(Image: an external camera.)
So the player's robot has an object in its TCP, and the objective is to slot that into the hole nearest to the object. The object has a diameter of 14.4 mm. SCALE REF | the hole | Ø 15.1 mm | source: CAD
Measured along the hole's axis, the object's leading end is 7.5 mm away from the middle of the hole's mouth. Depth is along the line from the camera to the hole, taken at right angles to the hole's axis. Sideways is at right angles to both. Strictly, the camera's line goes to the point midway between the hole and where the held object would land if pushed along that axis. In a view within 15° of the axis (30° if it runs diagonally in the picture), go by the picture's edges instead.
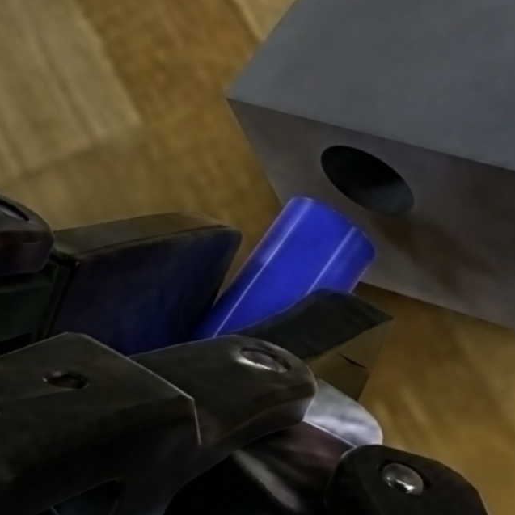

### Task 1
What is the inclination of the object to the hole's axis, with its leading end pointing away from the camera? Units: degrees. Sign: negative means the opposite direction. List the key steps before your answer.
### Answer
If it were straight, the object would be seen about 65° from end-on
It's seen about 71° from end-on
Its tail end leans 71 - 65 = 6° farther from the camera, so its leading end points closer to the camera
=> -6
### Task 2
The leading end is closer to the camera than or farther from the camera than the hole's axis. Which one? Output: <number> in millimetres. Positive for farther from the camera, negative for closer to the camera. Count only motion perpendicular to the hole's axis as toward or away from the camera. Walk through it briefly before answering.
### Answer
Leading end at (332, 228), hole at (367, 182)
Gap along the axis ≈ 7.5 mm
Pushed straight in, it lands at (358, 189)
Its miss has a component of 11.0 px farther from the camera
Scale that way ≈ 3.21 px/mm
Offset = 11.0 / 3.21 = 3.4 mm
=> +3.4
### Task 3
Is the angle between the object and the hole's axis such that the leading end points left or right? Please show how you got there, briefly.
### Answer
Leading end at (332, 228)
10 mm back along its center line: (294, 284)
If it were straight, that would be at (297, 283)
The difference has a component of 2.4 px left
At about 7.24 px/mm, that's 2.4 / 7.24 = 0.3 mm
Its tail end leans asin(0.3 / 10) = 2° that way, so its leading end points right
=> Right
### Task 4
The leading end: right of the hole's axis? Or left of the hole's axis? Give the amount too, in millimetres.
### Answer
0.5 mm left
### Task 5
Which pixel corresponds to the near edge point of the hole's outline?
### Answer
(381, 160)
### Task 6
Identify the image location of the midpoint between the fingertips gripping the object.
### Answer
(259, 319)
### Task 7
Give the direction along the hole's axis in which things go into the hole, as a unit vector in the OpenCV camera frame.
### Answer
[0.42, -0.77, 0.48]
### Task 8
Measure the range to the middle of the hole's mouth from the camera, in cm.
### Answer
16.8 cm
